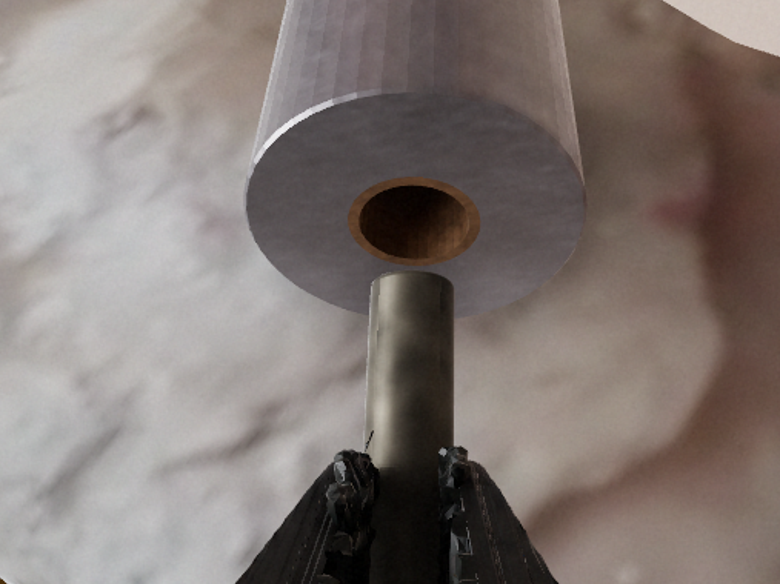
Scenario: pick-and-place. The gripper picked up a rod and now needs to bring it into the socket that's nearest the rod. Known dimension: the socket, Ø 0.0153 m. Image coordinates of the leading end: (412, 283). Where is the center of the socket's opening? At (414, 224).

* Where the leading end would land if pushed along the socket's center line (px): (415, 222)
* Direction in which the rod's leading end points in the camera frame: [0.03, -0.91, 0.41]
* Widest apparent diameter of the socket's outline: 110 px
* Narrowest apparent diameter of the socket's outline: 73 px

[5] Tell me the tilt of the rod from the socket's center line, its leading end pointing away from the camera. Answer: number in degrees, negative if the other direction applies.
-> -17

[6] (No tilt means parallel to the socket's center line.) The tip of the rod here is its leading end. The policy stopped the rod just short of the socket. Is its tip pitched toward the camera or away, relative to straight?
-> Its tip is pitched toward the camera.
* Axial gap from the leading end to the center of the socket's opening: 11 mm
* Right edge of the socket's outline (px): (469, 226)
